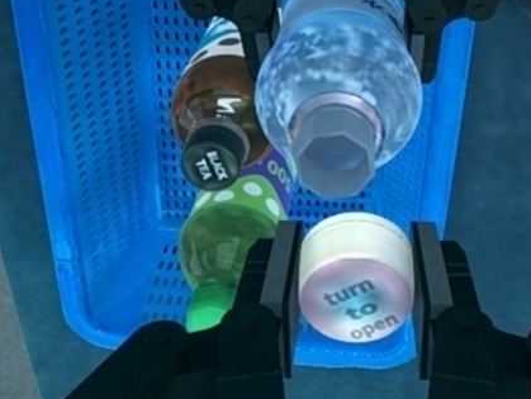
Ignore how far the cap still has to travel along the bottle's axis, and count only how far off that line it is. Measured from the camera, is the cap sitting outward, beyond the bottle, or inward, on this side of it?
Outward

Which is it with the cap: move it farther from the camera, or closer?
Move it closer to the camera, 11 mm.

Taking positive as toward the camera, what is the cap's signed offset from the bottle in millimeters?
-11 mm

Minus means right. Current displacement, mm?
-7 mm

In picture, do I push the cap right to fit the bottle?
No

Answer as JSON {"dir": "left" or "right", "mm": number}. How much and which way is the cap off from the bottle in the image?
{"dir": "right", "mm": 7}
